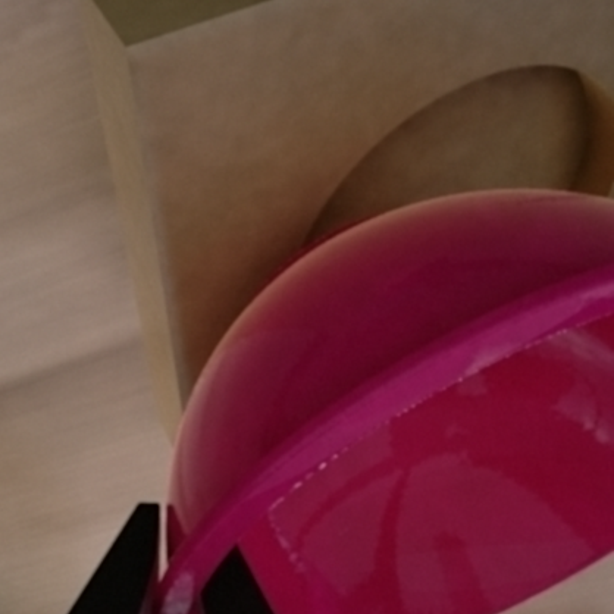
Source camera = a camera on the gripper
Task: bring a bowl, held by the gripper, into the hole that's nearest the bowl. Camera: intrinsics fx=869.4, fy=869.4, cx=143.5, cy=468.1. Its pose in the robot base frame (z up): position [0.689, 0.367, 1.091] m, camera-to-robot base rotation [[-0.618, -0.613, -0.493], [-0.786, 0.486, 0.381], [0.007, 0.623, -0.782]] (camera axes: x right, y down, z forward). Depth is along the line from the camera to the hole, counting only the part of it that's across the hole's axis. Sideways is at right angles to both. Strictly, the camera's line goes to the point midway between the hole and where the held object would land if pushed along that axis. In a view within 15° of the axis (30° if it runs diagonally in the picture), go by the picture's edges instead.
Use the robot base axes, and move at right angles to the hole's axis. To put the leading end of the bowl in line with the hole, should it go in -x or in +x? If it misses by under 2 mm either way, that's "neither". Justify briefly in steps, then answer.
Move right ≈ 23.3 mm, along [0.09, -0.99, -0.10]
Move away from the camera ≈ 9.2 mm, along [-0.92, -0.05, -0.39]
x: 23.3 × 0.09 + 9.2 × -0.92 = -6.4 mm
So: -x

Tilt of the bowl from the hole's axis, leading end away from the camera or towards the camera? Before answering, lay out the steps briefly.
If it were straight, the bowl would be seen about 53° from end-on
It's seen about 56° from end-on
Its tail end leans 56 - 53 = 3° away from the camera, so its leading end points towards the camera
So: Towards

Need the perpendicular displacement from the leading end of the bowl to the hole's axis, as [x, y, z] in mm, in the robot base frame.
[-6.3, -23.5, -5.8]

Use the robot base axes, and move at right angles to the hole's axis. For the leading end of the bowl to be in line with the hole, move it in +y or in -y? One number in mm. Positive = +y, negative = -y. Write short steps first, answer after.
Move right ≈ 23.3 mm, along [0.09, -0.99, -0.10]
Move away from the camera ≈ 9.2 mm, along [-0.92, -0.05, -0.39]
y: 23.3 × -0.99 + 9.2 × -0.05 = -23.5 mm
So: -23.5

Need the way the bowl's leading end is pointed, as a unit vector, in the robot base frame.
[0.43, 0.07, -0.90]

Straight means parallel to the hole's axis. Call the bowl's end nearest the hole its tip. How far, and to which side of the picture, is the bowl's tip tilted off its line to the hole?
3° to the right

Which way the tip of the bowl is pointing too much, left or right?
It points too much to the right.

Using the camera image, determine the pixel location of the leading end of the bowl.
(349, 314)

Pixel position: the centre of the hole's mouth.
(453, 244)

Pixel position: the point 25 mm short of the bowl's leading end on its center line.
(410, 409)

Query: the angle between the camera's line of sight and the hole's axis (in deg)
53

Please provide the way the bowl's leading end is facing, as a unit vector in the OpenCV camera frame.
[-0.32, -0.79, 0.52]

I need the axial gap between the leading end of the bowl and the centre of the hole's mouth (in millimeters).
4.0

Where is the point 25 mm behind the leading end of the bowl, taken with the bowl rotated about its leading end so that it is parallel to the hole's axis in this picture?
(414, 402)

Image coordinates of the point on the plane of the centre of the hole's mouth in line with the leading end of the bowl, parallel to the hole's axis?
(339, 301)

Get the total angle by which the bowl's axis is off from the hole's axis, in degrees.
5
